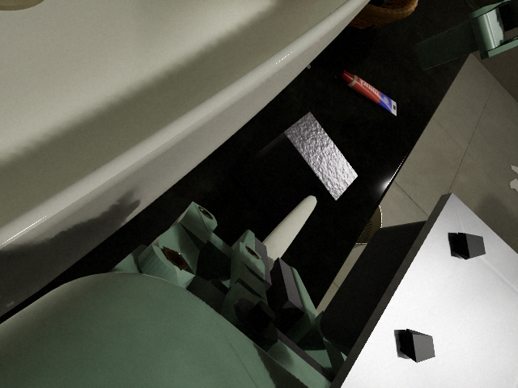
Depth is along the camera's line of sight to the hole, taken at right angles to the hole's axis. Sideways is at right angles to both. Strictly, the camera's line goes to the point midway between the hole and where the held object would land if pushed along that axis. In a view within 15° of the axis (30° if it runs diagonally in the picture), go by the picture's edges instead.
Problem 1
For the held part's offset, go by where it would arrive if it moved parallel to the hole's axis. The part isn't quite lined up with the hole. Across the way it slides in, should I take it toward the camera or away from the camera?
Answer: away

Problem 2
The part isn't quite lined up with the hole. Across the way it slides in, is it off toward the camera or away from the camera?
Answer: toward

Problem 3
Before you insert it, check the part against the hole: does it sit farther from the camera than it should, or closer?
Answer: Closer

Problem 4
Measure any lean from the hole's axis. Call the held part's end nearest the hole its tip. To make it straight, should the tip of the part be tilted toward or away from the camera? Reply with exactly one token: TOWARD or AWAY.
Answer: AWAY

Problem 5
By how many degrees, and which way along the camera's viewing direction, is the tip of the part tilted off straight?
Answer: 8° toward the camera

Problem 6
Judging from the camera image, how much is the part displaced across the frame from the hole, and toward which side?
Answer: 1 mm toward the right

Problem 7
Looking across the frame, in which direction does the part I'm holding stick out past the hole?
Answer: To the right.

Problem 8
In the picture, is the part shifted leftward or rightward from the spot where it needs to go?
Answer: It's shifted rightward.
